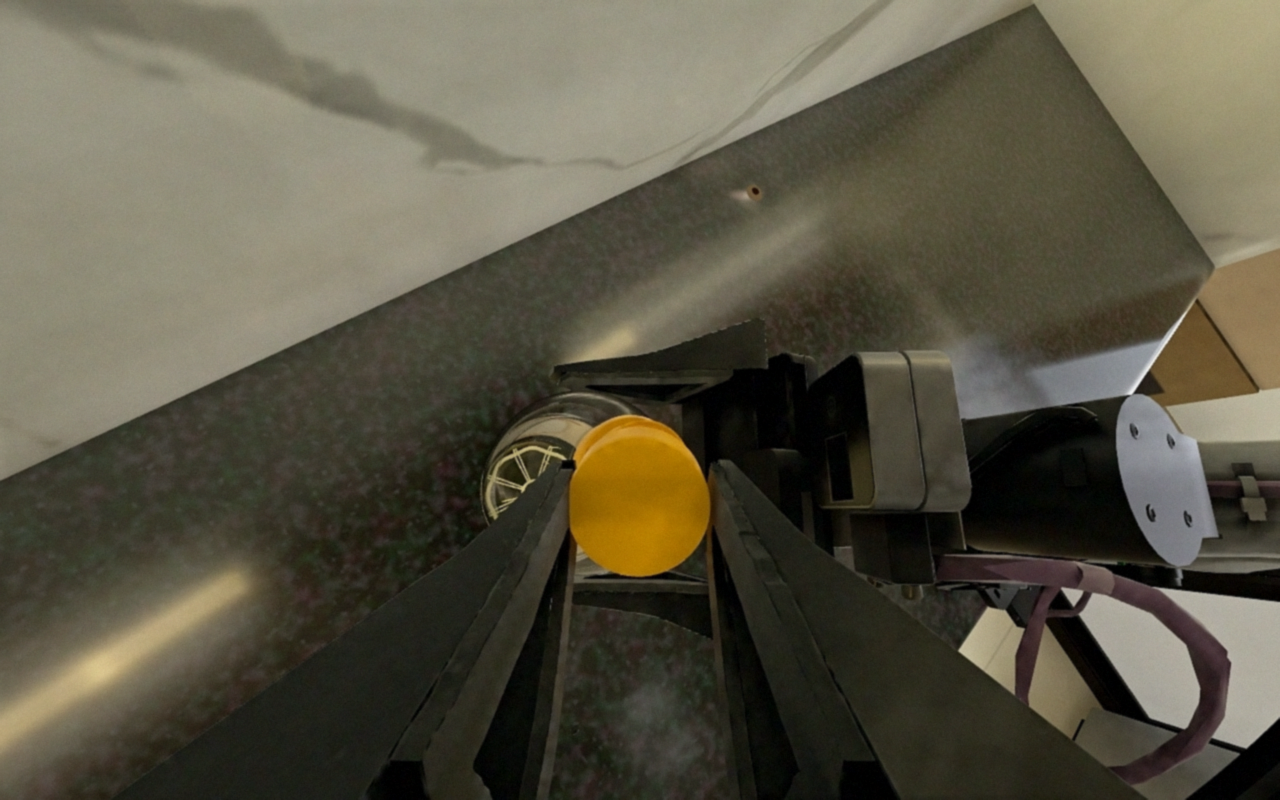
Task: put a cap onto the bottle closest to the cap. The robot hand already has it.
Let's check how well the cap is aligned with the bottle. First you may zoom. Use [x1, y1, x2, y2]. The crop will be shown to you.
[490, 390, 780, 680]
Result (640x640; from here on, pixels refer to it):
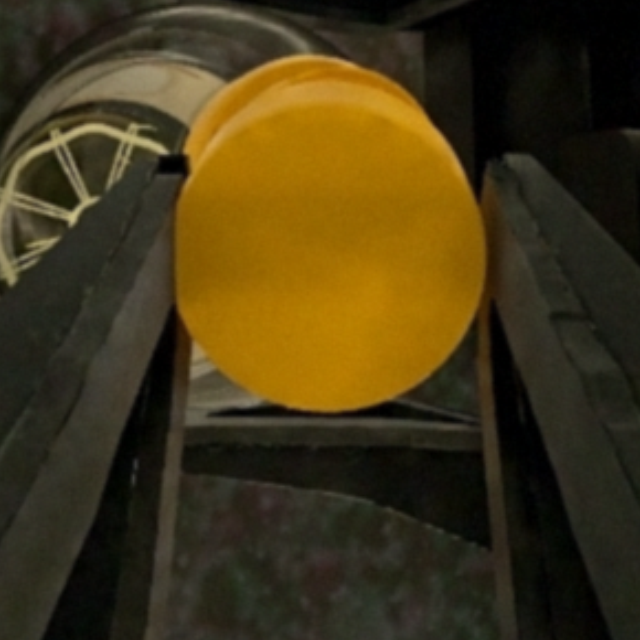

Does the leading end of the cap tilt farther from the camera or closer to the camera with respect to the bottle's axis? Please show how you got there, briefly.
Leading end at (328, 223)
10 mm back along its center line: (326, 252)
If it were straight, that would be at (363, 219)
The difference has a component of 37.8 px closer to the camera
At about 10.29 px/mm, that's 37.8 / 10.29 = 3.7 mm
Its rear end leans asin(3.7 / 10) = 22° that way, so its leading end points farther from the camera
So: farther

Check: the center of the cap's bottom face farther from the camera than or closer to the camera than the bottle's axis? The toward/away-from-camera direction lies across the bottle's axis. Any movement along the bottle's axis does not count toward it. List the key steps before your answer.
Leading end at (328, 223), bottle at (347, 170)
Gap along the axis ≈ 12.3 mm
Pushed straight on, it lands at (293, 226)
Its miss has a component of 62.2 px closer to the camera
Scale that way ≈ 8.33 px/mm
Offset = 62.2 / 8.33 = 7.5 mm
So: closer

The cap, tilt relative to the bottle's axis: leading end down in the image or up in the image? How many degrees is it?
up, 13°

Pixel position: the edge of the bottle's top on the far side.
(444, 154)

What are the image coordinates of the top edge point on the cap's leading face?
(303, 82)

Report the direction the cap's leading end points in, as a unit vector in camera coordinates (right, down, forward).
[0.01, -0.07, 1.00]

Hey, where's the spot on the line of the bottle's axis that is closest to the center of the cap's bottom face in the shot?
(387, 161)
